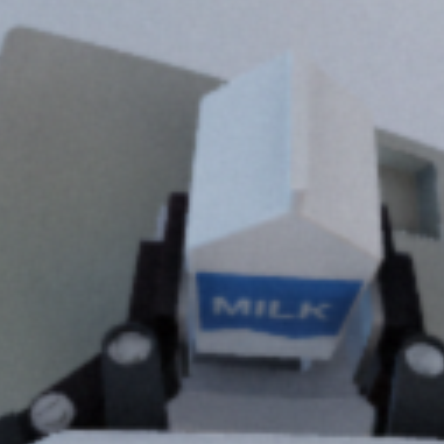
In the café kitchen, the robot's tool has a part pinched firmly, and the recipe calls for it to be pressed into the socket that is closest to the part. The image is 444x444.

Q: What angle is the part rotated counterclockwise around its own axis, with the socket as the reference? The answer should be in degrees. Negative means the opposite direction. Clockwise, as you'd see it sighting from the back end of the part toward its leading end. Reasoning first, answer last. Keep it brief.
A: Across its leading end, its midline runs from (201, 291) to (329, 298)
Matched to the socket, that would run from (201, 290) to (329, 299)
So it's rolled about 1° counterclockwise
Final answer: +1

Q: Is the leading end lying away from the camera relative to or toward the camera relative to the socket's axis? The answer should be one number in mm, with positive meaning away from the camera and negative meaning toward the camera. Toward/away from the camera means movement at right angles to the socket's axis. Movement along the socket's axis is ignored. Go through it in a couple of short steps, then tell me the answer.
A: Leading end at (265, 295), socket at (246, 306)
Gap along the axis ≈ 10.8 mm
Pushed straight in, it lands at (263, 309)
Its miss has a component of 0.9 px toward the camera
Scale that way ≈ 2.64 px/mm
Offset = 0.9 / 2.64 = 0.3 mm
Final answer: -0.3

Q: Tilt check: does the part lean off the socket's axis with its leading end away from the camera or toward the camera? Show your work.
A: Leading end at (265, 295)
50 mm back along its center line: (278, 220)
If it were straight, that would be at (278, 207)
The difference has a component of 12.0 px toward the camera
At about 3.21 px/mm, that's 12.0 / 3.21 = 3.7 mm
Its back end leans asin(3.7 / 50) = 4° that way, so its leading end points away from the camera
Final answer: away

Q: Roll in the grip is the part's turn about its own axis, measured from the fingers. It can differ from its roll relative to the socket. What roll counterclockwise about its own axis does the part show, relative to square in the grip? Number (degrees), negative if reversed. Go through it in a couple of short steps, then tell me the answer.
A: Across its leading end, its midline runs from (201, 291) to (329, 298)
Square in the fingers, that would run from (201, 292) to (329, 298)
So it's rolled about 1° clockwise
Final answer: -1

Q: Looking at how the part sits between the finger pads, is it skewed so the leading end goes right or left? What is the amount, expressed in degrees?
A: 0 degrees

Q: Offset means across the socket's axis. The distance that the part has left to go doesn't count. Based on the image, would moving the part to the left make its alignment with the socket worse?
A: No

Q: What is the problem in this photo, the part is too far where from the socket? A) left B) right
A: B
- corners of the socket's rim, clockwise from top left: (188, 246), (311, 255), (310, 371), (175, 362)
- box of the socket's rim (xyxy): [175, 246, 311, 371]
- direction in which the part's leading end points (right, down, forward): [-0.05, 0.46, 0.88]
